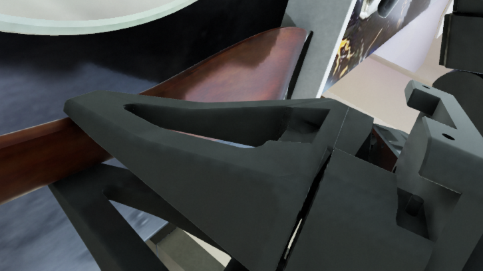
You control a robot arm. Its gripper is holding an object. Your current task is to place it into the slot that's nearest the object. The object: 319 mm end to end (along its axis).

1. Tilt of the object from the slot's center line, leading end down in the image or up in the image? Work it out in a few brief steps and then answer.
Leading end at (292, 74)
50 mm back along its center line: (263, 84)
If it were straight, that would be at (271, 97)
The difference has a component of 11.7 px up in the image
At about 1.55 px/mm, that's 11.7 / 1.55 = 7.5 mm
Its rear end leans asin(7.5 / 50) = 9° that way, so its leading end points down in the image
Answer: Down

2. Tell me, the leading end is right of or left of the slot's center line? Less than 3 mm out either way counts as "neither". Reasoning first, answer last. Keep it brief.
Leading end at (292, 74), slot at (291, 77)
Gap along the axis ≈ 1.1 mm
Pushed straight in, it lands at (292, 74)
Its miss has a component of 1.1 px right
Scale that way ≈ 1.33 px/mm
Offset = 1.1 / 1.33 = 0.8 mm
Answer: neither

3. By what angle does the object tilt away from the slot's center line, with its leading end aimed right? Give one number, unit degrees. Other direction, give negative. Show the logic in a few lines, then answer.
Leading end at (292, 74)
50 mm back along its center line: (263, 84)
If it were straight, that would be at (271, 97)
The difference has a component of 7.8 px left
At about 1.57 px/mm, that's 7.8 / 1.57 = 5.0 mm
Its rear end leans asin(5.0 / 50) = 6° that way, so its leading end points right
Answer: 6

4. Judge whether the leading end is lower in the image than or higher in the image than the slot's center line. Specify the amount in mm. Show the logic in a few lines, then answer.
Leading end at (292, 74), slot at (291, 77)
Gap along the axis ≈ 1.1 mm
Pushed straight in, it lands at (292, 74)
Its miss has a component of 3.9 px up in the image
Scale that way ≈ 1.31 px/mm
Offset = 3.9 / 1.31 = 3.0 mm
Answer: Higher, 3.0 mm

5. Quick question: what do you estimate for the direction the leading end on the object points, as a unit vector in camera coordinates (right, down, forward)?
[0.33, -0.14, 0.93]

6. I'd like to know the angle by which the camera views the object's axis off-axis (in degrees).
22°

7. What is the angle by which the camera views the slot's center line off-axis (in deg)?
23°
